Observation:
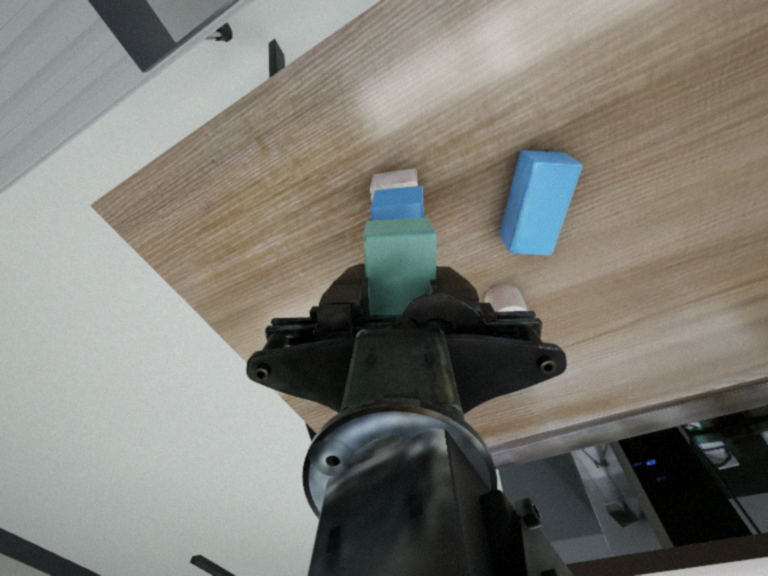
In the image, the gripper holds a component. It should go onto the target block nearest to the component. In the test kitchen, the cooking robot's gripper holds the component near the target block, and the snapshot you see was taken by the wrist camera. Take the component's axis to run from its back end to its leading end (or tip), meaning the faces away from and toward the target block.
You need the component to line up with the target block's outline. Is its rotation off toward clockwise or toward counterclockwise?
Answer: It's off toward clockwise.

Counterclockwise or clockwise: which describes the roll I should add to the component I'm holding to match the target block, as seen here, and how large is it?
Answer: Counterclockwise, 3°.

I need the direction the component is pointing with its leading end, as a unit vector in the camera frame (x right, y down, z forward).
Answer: [0.04, -0.38, 0.92]

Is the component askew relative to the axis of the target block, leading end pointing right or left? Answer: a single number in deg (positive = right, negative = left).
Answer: -1

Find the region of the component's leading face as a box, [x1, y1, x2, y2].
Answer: [366, 217, 429, 332]

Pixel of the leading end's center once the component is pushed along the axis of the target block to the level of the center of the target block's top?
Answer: (400, 248)

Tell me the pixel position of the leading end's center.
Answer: (399, 279)

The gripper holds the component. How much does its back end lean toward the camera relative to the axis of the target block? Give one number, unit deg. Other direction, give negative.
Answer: +11

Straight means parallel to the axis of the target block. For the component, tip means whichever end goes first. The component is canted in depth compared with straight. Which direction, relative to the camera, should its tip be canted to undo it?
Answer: Toward the camera

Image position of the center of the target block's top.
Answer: (400, 254)

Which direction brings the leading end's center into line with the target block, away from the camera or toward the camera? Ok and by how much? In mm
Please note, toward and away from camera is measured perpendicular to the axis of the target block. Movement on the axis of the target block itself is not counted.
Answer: away, 5 mm

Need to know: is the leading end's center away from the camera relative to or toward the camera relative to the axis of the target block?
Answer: toward

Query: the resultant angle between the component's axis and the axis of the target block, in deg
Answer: 11°
